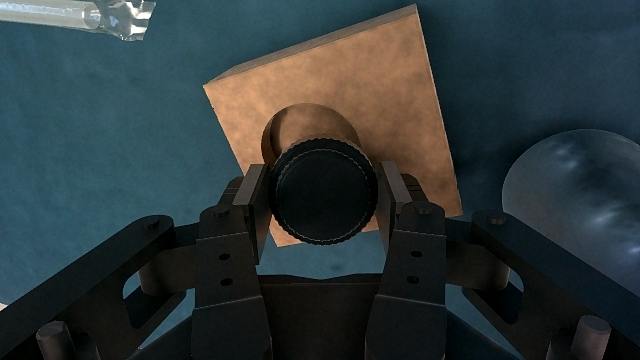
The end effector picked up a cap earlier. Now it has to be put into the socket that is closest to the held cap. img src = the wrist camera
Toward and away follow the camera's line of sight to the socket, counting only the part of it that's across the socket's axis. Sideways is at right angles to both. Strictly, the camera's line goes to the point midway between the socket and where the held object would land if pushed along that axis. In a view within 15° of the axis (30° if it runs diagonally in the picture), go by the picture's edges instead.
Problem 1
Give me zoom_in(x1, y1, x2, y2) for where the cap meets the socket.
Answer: zoom_in(210, 10, 430, 230)
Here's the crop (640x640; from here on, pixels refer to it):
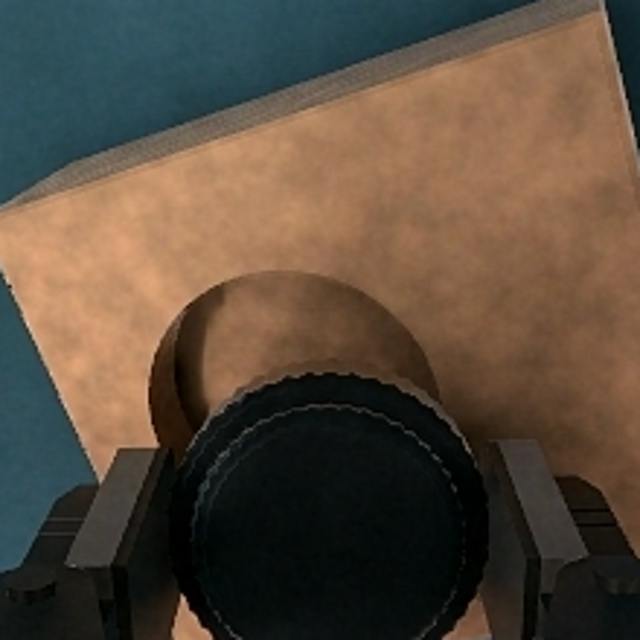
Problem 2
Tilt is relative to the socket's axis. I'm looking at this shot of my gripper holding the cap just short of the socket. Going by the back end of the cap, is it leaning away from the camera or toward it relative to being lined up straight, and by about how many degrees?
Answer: Toward the camera, 18°
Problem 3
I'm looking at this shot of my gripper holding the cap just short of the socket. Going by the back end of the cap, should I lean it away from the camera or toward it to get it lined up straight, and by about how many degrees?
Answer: Away from the camera, 18°
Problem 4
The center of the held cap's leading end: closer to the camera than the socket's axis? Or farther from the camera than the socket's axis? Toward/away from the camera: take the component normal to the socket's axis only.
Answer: farther
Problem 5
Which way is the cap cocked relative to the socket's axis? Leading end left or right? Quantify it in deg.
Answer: 4° left
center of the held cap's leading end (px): x=329, y=506
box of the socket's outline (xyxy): [148, 270, 442, 544]
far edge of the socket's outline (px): x=242, y=530
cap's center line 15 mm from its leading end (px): x=329, y=535
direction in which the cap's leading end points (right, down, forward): [0.01, -0.24, 0.97]
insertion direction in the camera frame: [0.19, -0.47, 0.86]
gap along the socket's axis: 8.5 mm
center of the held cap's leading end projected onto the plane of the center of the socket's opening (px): x=340, y=478
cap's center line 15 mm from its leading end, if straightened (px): x=307, y=561
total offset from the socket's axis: 11.7 mm
